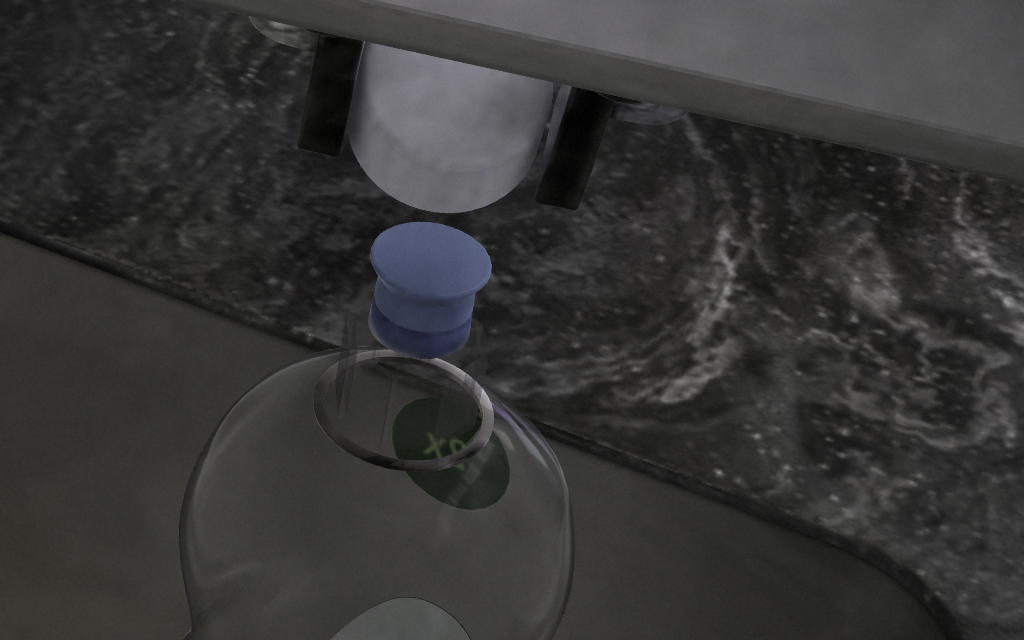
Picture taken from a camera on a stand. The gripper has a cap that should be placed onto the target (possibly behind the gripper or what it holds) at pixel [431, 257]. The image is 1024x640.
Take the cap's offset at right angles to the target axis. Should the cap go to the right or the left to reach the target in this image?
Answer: The right
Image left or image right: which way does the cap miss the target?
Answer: Image left
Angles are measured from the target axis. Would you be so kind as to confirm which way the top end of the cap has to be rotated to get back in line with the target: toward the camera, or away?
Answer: Away
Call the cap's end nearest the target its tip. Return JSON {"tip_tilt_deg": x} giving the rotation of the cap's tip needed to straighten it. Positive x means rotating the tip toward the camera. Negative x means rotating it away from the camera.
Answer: {"tip_tilt_deg": 31}
